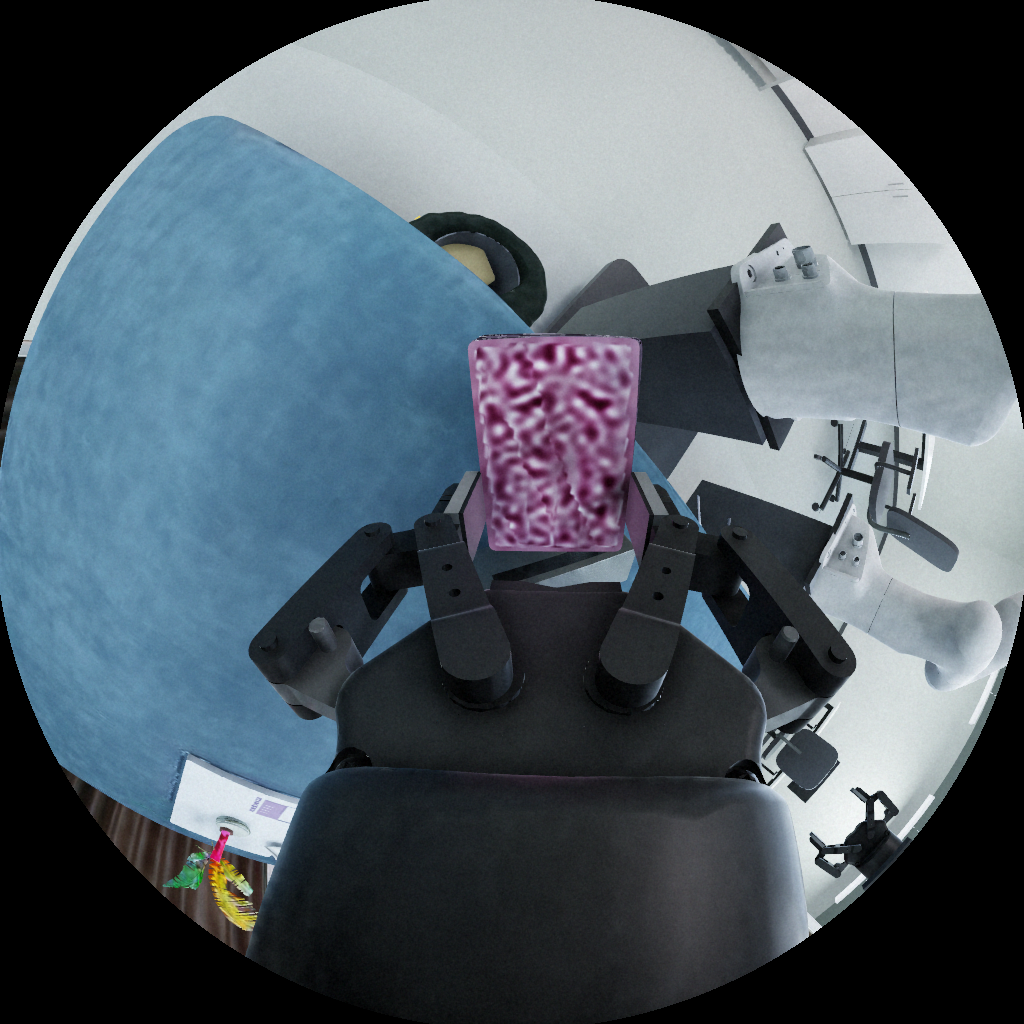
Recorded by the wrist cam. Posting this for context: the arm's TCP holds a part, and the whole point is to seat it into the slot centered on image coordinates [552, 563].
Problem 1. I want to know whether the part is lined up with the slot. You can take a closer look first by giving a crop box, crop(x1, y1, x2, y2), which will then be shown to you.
crop(320, 270, 710, 660)
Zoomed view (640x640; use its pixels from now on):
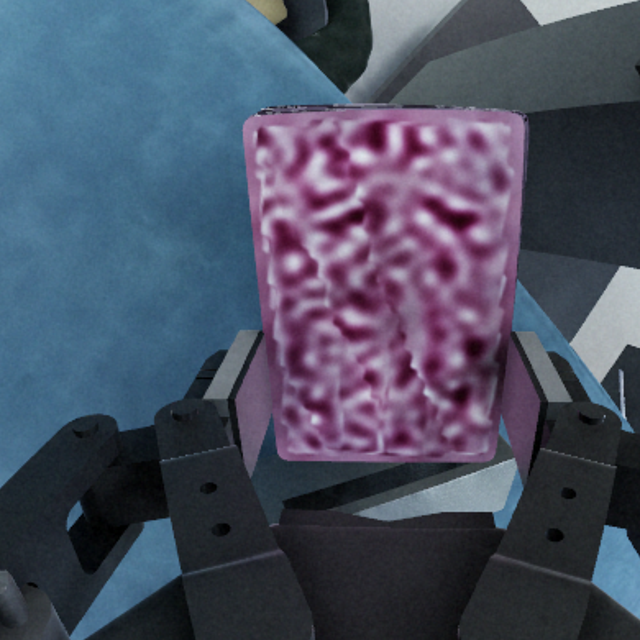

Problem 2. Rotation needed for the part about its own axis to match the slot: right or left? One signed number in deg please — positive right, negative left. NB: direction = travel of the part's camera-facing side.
28

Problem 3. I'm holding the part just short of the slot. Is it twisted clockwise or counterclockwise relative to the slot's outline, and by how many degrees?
Clockwise, 28 degrees.

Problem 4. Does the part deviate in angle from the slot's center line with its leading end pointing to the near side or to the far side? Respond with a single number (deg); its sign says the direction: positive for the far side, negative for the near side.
-6

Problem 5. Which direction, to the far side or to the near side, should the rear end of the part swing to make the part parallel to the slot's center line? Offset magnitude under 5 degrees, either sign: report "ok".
Near side

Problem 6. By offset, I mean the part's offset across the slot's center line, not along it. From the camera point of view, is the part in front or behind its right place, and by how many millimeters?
In front, 6 mm

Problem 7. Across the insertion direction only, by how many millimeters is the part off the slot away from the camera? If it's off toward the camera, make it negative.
-6 mm

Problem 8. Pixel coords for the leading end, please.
[385, 456]

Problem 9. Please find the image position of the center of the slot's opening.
[382, 481]

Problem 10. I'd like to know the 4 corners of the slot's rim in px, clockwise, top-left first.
[280, 501], [460, 445], [474, 461], [290, 521]

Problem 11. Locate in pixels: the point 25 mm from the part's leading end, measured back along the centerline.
[387, 377]

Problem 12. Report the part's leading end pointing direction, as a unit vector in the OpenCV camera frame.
[0.05, 0.85, 0.53]

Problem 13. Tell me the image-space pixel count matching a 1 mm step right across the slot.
3.3

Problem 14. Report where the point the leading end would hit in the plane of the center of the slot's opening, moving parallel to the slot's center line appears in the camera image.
[381, 494]
